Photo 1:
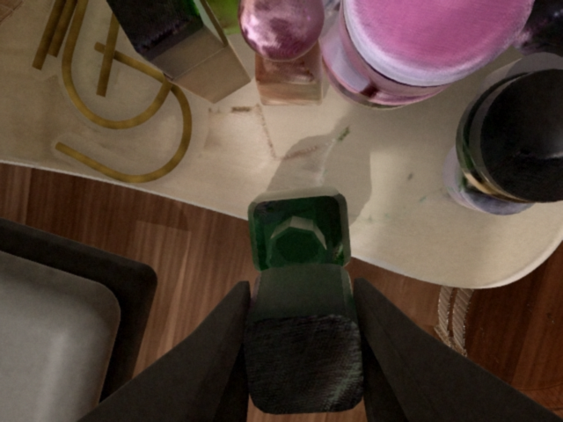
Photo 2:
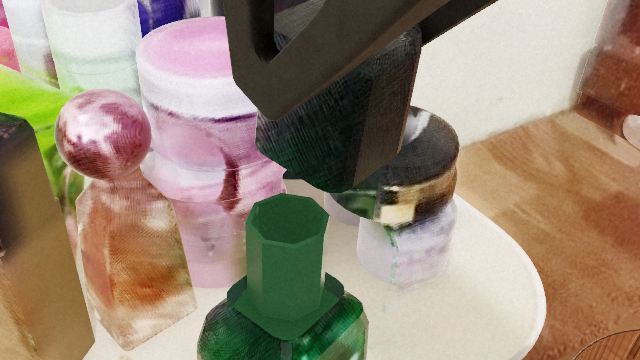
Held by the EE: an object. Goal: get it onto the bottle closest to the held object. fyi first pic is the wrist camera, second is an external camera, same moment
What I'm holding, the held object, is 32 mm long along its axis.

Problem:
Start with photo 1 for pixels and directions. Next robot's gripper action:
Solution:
Swing the object's back end 4° nearer to the camera, pivoting on its leading end. Shift the object 0.45 cm to the left and 0.96 cm nearer to the camera. Then push it straight on.
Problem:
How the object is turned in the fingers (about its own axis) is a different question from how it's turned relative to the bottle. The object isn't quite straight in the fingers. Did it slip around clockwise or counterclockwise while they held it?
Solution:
It slipped around counterclockwise, 3 degrees.
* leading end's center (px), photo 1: (304, 308)
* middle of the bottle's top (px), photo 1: (295, 256)
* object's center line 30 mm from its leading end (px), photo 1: (303, 361)
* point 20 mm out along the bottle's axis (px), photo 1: (293, 270)
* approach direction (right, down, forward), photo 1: [0.07, -0.13, 0.99]
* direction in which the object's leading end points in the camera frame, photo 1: [0.06, -0.20, 0.98]
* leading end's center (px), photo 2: (328, 144)
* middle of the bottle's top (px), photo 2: (288, 219)
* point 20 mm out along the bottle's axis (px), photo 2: (289, 160)
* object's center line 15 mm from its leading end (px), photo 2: (336, 92)
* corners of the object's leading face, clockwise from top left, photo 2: (243, 142), (322, 98), (409, 145), (335, 200)
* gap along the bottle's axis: 2.87 cm
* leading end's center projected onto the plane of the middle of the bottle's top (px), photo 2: (322, 230)
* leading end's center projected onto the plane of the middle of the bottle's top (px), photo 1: (305, 281)
